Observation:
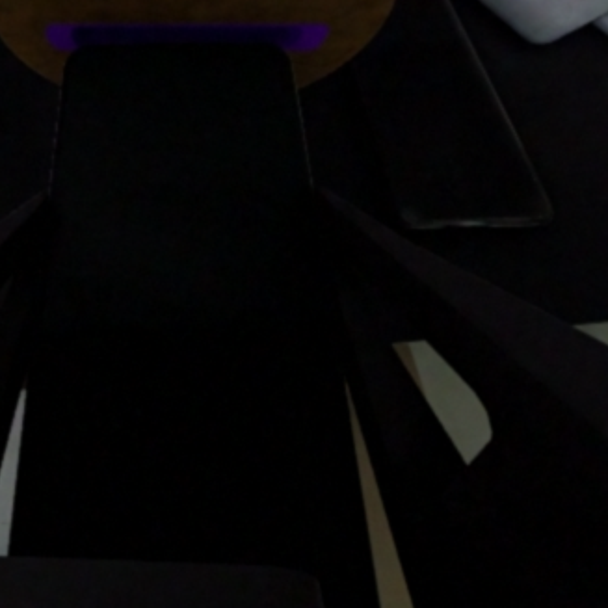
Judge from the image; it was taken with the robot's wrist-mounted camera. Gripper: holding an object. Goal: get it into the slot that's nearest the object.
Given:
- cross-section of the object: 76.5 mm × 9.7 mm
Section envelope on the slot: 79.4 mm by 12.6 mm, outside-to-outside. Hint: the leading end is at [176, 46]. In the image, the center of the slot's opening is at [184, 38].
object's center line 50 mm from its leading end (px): [180, 196]
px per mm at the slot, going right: 2.9
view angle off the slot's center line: 55°
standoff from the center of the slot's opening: 3.2 mm
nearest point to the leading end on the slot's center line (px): [184, 45]
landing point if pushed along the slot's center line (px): [176, 39]

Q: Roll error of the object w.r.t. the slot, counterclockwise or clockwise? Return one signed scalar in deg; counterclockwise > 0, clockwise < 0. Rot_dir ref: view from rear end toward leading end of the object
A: 0

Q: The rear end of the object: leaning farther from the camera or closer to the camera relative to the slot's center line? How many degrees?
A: farther, 5°
